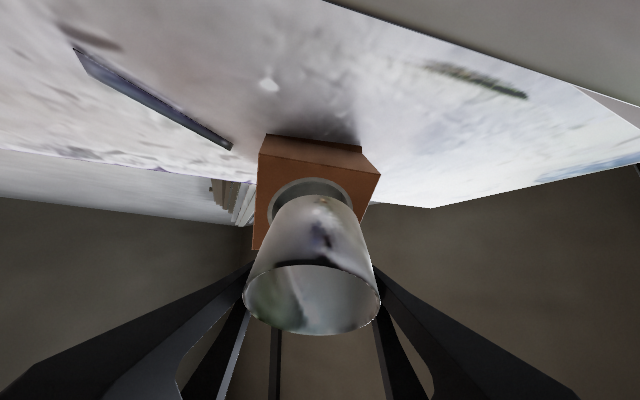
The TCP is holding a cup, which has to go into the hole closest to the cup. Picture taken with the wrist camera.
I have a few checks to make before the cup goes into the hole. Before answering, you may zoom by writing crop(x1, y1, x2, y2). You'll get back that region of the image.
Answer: crop(150, 110, 420, 380)
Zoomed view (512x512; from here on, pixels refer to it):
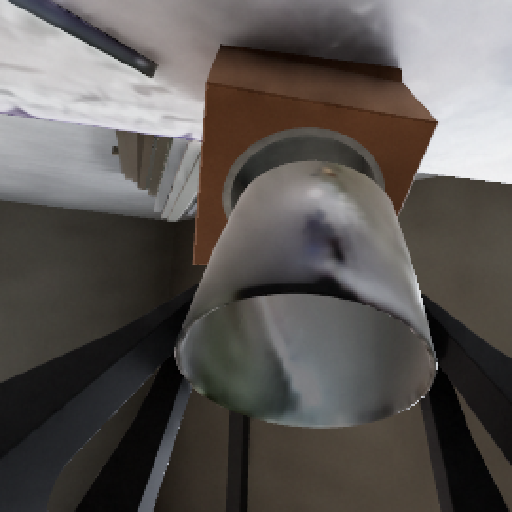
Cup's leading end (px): (316, 225)
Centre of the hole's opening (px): (306, 201)
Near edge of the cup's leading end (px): (305, 158)
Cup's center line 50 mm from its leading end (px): (307, 363)
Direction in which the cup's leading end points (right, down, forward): [0.03, -0.58, 0.82]
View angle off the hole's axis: 38 degrees
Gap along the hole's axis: 32.6 mm
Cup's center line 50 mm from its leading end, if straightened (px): (338, 357)
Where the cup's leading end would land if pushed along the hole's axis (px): (308, 175)
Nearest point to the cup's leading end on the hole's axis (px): (314, 252)

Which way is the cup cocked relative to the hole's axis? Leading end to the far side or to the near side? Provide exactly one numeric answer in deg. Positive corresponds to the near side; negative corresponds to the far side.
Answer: +1

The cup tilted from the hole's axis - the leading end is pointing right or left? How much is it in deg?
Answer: Right, 9 degrees

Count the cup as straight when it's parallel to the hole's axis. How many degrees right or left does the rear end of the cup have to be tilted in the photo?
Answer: 9° right.

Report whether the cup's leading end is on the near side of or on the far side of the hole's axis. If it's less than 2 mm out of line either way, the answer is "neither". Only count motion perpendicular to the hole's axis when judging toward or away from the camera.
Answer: Near side
